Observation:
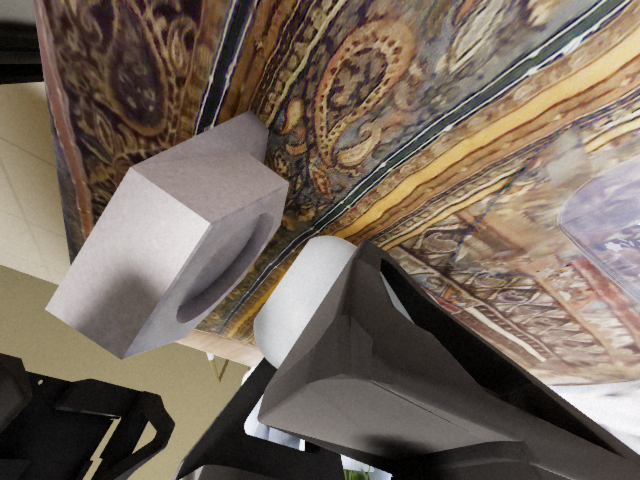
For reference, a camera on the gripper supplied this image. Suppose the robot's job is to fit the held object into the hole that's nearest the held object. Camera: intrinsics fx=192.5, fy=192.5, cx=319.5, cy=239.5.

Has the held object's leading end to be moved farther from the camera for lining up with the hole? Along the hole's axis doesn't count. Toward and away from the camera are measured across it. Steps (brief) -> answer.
Leading end at (283, 277), hole at (234, 264)
Gap along the axis ≈ 24.4 mm
Pushed straight in, it lands at (244, 249)
Its miss has a component of 2.2 px closer to the camera
Scale that way ≈ 0.49 px/mm
Offset = 2.2 / 0.49 = 4.5 mm
Answer: Yes
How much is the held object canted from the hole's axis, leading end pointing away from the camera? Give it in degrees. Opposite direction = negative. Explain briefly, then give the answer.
If it were straight, the held object would be seen about 89° from end-on
It's seen about 90° from end-on
Its tail end leans 90 - 89 = 1° farther from the camera, so its leading end points closer to the camera
Answer: -1
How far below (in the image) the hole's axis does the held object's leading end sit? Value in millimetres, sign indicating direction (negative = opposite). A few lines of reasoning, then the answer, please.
Leading end at (283, 277), hole at (234, 264)
Gap along the axis ≈ 24.4 mm
Pushed straight in, it lands at (244, 249)
Its miss has a component of 17.7 px up in the image
Scale that way ≈ 2.05 px/mm
Offset = 17.7 / 2.05 = 8.6 mm
Answer: -8.6
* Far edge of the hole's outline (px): (245, 269)
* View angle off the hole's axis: 76°
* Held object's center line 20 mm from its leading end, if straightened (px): (315, 299)
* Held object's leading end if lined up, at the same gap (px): (273, 291)
